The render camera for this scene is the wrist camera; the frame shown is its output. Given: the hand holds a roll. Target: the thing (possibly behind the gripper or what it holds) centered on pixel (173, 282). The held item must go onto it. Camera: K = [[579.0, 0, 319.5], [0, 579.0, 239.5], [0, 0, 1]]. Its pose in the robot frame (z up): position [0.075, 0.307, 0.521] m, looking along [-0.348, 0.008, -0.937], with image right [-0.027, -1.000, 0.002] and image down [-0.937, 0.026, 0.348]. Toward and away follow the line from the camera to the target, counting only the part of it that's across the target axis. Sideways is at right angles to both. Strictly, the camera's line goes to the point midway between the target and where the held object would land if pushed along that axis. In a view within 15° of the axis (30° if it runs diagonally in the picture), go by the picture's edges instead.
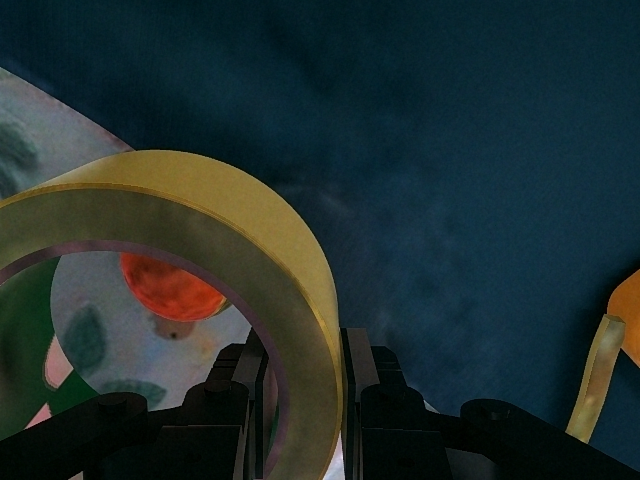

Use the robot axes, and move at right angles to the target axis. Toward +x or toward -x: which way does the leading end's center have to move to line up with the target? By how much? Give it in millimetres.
+x, 4 mm

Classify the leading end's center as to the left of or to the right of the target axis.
Right

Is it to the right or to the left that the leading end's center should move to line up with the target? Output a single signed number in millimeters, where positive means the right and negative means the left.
-4

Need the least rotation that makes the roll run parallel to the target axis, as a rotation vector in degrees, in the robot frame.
[0, -3, 0]

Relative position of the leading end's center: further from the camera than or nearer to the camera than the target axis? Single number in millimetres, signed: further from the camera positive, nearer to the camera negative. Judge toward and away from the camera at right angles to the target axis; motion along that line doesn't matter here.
2

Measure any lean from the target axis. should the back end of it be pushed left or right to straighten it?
right

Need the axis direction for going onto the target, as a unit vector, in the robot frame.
[0.00, 0.00, -1.00]

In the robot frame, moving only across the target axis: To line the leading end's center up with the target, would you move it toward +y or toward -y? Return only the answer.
+y

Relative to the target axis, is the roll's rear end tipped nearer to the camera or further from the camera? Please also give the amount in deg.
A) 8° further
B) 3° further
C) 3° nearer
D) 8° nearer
C

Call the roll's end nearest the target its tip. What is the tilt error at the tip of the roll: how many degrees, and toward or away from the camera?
3° away from the camera

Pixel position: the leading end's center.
(170, 317)

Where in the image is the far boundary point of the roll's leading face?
(103, 440)

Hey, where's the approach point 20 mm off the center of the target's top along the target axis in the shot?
(158, 309)

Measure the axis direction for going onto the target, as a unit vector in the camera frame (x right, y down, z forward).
[0.00, -0.35, 0.94]

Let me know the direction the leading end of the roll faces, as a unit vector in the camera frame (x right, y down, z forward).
[0.01, -0.29, 0.96]

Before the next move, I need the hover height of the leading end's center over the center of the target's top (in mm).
18 mm

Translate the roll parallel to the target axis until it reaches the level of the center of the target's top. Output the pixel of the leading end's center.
(183, 292)

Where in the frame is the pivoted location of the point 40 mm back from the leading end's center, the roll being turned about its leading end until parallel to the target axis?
(131, 394)
